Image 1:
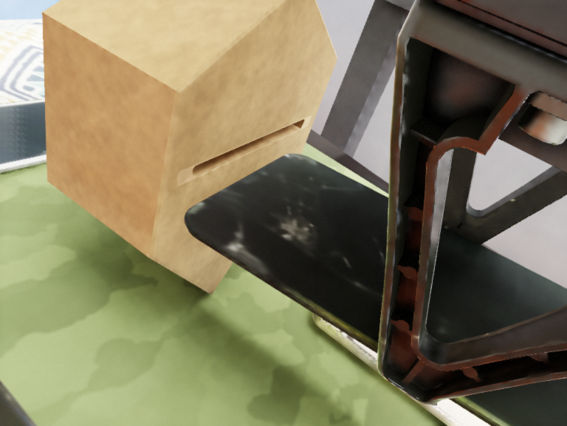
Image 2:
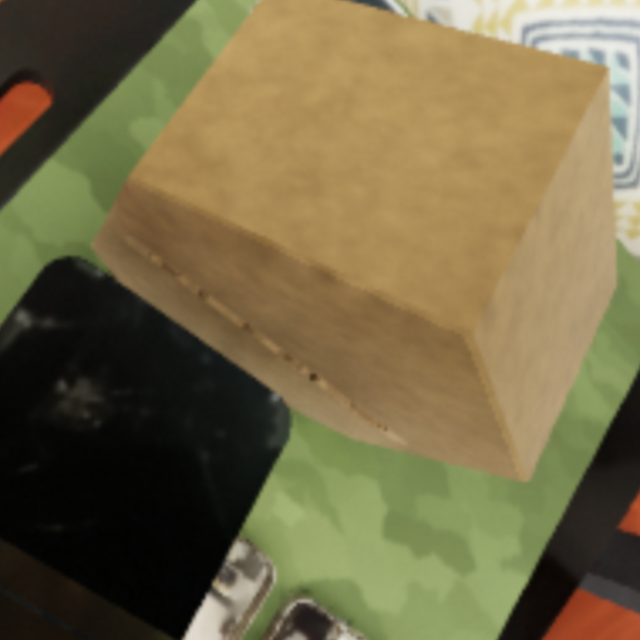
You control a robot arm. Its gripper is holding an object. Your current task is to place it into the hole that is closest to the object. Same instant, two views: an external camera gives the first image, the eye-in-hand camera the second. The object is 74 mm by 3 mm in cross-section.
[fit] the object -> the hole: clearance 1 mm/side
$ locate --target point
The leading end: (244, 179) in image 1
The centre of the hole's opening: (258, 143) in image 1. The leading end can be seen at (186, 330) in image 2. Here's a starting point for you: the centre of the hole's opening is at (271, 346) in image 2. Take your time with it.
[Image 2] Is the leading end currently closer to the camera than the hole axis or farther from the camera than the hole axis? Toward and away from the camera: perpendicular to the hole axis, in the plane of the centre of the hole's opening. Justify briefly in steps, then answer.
Image 2: leading end at (186, 330), hole at (271, 346)
Image 1: leading end at (244, 179), hole at (258, 143)
Let g be the gap along the axis, d the offset away from image 2's camera, and s the offset to the right in image 2
s ≈ -19.5 mm
In image 2 it looks 7.4 mm out along the axis: 0.96 g + 0.27 d + 0.02 s = 7.4
In image 1 it looks 13.1 mm across the axis (down is positive): 0.69 d - 0.72 s = 13.1
Solving: g = 8.5 mm, d = -1.4 mm
Answer: closer
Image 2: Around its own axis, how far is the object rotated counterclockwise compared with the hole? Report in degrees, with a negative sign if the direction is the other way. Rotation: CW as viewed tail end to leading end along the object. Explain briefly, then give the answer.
Across its leading end, its midline runs from (75, 252) to (289, 402)
Matched to the hole, that would run from (75, 252) to (289, 402)
So it's rolled about 0°
Answer: 0
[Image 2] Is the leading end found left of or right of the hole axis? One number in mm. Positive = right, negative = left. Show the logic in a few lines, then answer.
Leading end at (186, 330), hole at (271, 346)
Gap along the axis ≈ 8.5 mm
Pushed straight in, it lands at (205, 302)
Its miss has a component of 79.3 px left
Scale that way ≈ 4.06 px/mm
Offset = 79.3 / 4.06 = 19.5 mm
Answer: -19.5
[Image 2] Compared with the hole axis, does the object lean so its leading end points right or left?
left
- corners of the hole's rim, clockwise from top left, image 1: (193, 166), (304, 118), (301, 128), (190, 179)
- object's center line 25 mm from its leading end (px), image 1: (304, 212)
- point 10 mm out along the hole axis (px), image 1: (279, 155)
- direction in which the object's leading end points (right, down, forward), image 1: [-0.83, -0.47, 0.28]
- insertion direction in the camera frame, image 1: [-0.81, -0.51, 0.27]
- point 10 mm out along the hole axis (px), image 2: (250, 379)
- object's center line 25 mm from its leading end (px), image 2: (132, 418)
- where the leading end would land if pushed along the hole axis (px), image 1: (225, 167)
